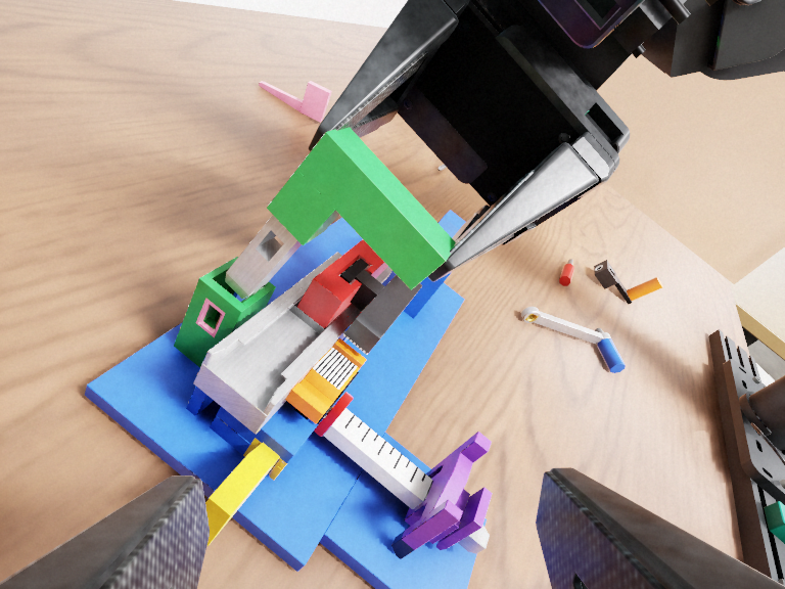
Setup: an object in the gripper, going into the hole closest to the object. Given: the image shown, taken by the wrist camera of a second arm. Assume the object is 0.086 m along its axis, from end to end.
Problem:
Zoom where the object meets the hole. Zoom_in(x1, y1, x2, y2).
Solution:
zoom_in(170, 190, 320, 340)
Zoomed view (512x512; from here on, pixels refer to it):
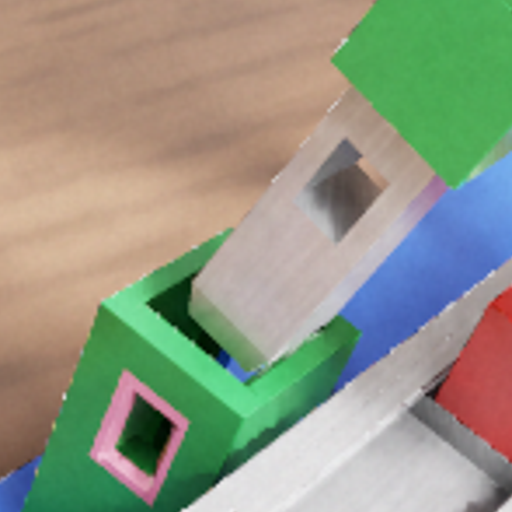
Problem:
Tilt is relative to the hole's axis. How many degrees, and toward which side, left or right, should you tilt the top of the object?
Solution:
11 degrees, left
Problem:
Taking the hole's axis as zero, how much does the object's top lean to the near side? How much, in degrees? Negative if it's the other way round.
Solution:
1
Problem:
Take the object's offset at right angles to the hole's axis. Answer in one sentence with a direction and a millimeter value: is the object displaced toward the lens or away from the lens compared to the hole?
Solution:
It is displaced 3.3 mm toward the lens.
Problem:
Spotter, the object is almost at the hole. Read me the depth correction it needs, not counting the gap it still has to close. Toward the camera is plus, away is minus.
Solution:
-3.3 mm
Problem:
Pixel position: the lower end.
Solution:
[241, 327]
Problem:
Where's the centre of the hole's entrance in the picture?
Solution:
[238, 317]
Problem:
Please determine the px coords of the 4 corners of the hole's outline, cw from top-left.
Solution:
[148, 304], [230, 255], [322, 329], [246, 383]
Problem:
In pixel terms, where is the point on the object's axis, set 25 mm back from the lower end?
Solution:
[339, 212]
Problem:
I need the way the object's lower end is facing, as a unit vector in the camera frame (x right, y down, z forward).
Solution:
[-0.64, 0.55, 0.53]
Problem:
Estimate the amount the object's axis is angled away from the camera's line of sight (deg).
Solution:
47 deg
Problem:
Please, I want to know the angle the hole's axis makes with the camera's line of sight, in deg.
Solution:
47 deg
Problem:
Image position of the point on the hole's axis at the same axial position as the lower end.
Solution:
[242, 308]
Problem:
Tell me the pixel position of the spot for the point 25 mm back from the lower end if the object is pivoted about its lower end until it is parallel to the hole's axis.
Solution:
[304, 190]
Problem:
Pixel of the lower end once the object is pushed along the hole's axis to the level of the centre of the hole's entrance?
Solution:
[237, 335]
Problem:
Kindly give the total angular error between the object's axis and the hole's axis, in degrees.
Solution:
11 deg
